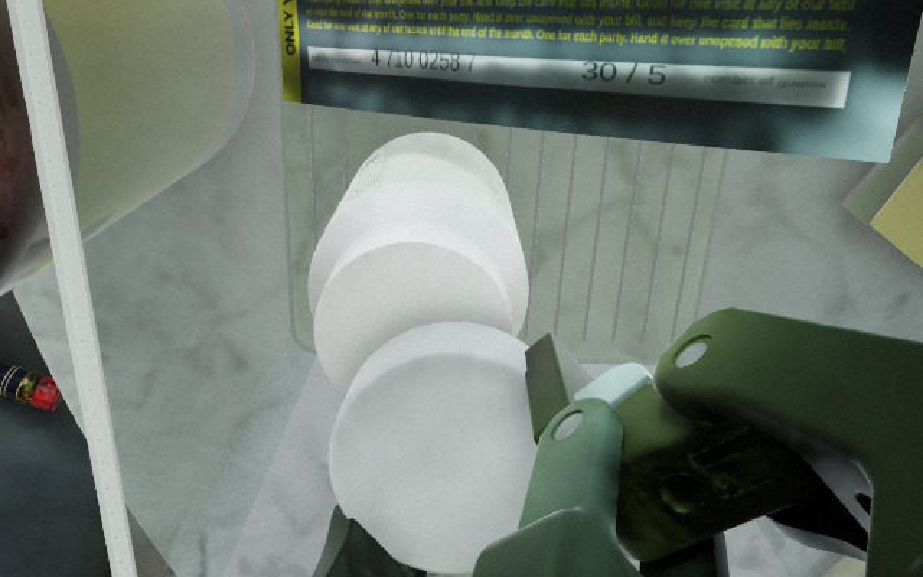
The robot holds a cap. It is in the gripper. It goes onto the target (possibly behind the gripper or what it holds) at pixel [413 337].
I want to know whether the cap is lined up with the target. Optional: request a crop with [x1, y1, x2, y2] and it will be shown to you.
[80, 27, 630, 577]
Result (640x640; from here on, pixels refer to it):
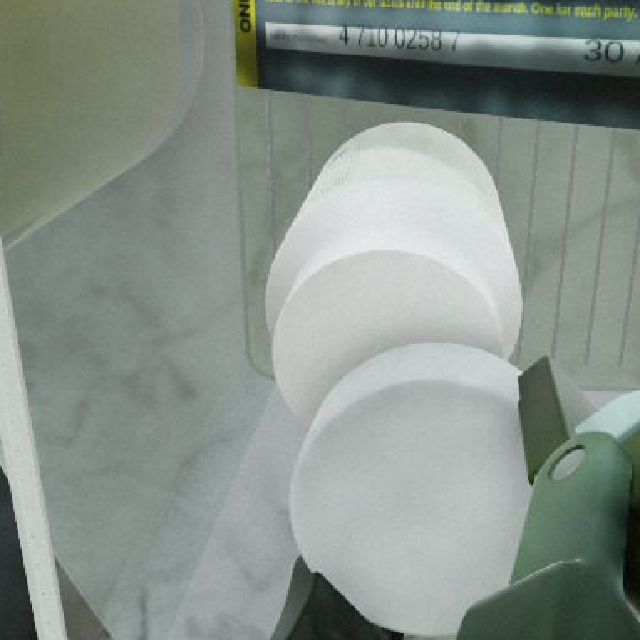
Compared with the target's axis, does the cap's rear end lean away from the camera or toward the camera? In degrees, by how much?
6 degrees toward
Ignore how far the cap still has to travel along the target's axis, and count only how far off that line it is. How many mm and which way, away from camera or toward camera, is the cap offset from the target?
18 mm away from the camera.
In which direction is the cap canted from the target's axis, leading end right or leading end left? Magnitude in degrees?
2 degrees right
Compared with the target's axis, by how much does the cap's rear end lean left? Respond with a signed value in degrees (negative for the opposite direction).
+2
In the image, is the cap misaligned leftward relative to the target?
No
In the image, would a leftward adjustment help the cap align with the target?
Yes
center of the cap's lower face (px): (437, 468)
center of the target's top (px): (388, 360)
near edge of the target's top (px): (392, 249)
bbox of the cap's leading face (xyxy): [306, 342, 569, 584]
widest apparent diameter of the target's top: 232 px
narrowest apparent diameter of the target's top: 207 px
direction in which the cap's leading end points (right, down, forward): [0.03, -0.27, 0.96]
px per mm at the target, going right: 5.7
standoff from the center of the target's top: 6 mm
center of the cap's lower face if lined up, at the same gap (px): (386, 377)
